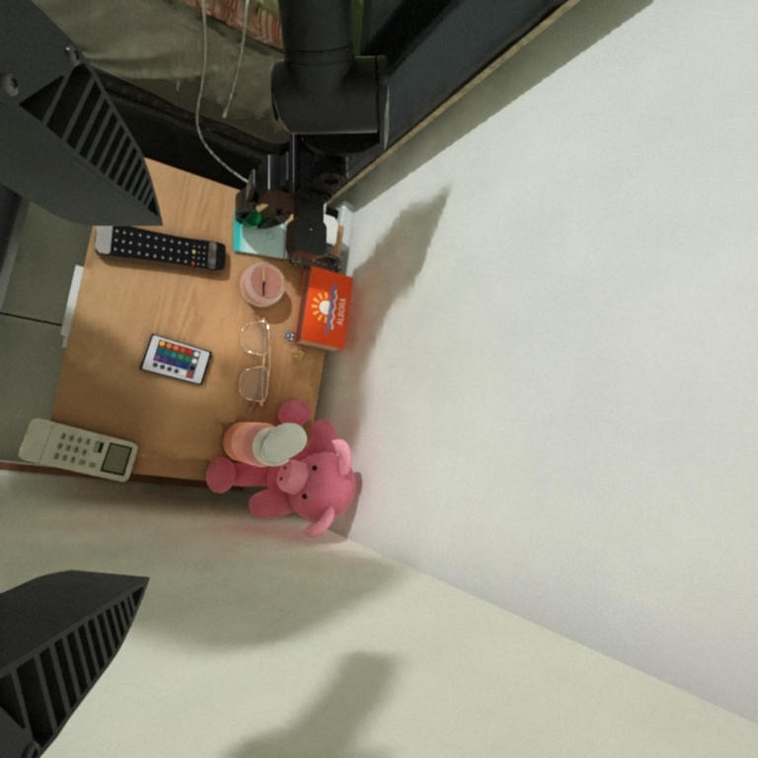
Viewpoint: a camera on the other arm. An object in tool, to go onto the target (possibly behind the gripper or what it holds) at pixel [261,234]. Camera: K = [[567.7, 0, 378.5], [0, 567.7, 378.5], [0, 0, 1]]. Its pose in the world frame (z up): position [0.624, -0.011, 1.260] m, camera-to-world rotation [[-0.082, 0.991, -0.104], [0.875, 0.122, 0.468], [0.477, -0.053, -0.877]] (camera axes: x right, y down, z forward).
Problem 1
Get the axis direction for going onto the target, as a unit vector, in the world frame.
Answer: [0.00, 0.00, -1.00]
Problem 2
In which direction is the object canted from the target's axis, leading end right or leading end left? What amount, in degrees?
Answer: 9.0° left
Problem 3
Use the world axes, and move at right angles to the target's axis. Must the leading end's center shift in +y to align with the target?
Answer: Yes
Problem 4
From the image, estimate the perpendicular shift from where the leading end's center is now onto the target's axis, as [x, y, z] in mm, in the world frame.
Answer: [16.8, 24.8, 0.0]
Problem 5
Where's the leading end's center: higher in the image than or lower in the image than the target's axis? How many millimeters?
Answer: 19.1 mm higher
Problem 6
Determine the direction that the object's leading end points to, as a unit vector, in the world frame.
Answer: [0.02, -0.16, -0.99]
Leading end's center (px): (248, 219)
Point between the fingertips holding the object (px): (249, 219)
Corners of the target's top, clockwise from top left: (234, 208), (287, 219), (286, 258), (233, 250)
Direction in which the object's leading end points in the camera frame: [-0.61, 0.05, 0.79]
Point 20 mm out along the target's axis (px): (264, 230)
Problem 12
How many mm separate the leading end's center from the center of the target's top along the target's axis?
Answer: Unclear at this size: probably 0 to 56 mm. A closer look would help.
